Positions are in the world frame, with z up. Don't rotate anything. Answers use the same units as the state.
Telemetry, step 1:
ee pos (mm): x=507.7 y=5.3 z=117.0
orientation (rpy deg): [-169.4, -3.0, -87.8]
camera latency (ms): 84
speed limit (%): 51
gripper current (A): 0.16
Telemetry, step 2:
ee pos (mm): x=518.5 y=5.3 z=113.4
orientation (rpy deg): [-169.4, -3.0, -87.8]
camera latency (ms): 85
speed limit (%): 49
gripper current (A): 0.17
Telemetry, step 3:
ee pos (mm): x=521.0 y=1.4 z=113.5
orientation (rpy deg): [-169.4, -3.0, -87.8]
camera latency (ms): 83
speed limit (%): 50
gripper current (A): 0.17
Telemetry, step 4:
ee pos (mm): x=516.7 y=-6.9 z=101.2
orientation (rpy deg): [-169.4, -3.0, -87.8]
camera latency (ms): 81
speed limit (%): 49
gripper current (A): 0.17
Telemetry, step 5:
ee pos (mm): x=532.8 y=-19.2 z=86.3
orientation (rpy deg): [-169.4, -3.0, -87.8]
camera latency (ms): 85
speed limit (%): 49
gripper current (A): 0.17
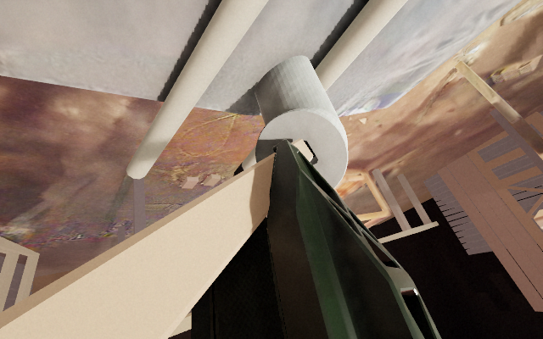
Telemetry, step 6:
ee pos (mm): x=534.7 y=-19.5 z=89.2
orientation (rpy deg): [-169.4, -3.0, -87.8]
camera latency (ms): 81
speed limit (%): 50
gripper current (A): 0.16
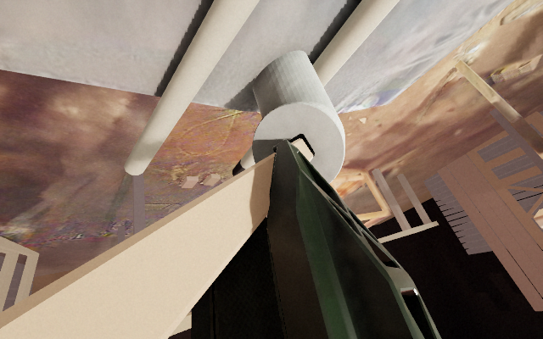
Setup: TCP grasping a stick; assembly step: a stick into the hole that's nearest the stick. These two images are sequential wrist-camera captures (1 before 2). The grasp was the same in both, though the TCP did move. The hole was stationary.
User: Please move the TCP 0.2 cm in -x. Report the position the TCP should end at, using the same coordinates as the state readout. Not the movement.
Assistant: x=532.7 y=-19.5 z=89.2
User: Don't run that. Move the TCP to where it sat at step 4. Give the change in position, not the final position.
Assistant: x=-18.0 y=12.6 z=12.0
